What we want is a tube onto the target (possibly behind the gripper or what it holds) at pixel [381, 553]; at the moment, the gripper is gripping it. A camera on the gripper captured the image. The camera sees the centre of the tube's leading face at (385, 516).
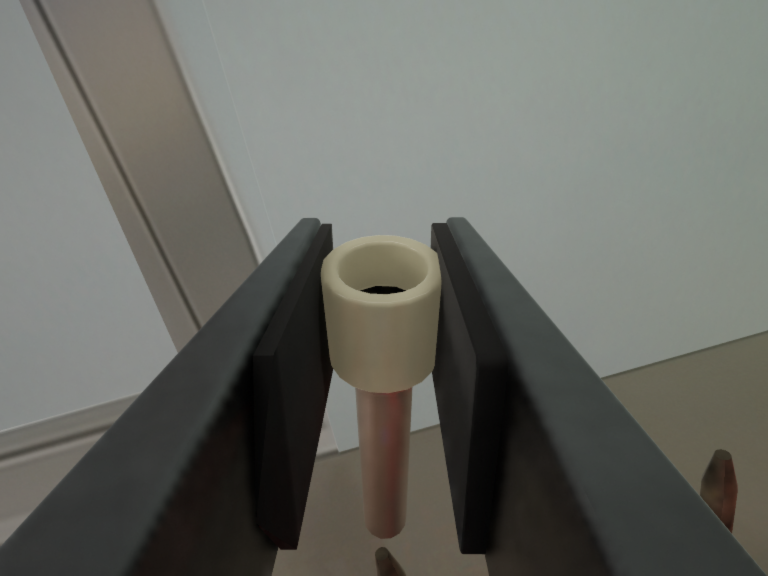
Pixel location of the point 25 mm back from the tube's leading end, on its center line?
(384, 467)
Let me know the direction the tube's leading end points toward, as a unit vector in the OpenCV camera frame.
[0.01, 0.80, 0.60]
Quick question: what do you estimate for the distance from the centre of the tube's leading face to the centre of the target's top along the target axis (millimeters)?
7.8 mm
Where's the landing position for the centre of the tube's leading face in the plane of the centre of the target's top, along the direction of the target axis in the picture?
(391, 534)
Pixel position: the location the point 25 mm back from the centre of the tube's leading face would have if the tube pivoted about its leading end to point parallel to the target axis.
(363, 453)
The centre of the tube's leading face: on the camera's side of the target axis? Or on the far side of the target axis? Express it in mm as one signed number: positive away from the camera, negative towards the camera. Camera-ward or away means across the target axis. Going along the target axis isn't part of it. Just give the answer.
4.2
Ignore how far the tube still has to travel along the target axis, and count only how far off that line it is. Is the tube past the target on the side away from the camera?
Yes
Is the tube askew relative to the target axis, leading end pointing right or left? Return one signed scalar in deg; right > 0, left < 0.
-9
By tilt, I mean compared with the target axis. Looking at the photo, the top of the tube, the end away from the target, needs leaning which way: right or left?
left
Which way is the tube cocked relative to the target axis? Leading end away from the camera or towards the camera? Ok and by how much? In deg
away, 15°
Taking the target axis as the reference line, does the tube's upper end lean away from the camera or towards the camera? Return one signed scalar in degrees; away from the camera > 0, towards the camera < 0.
-15
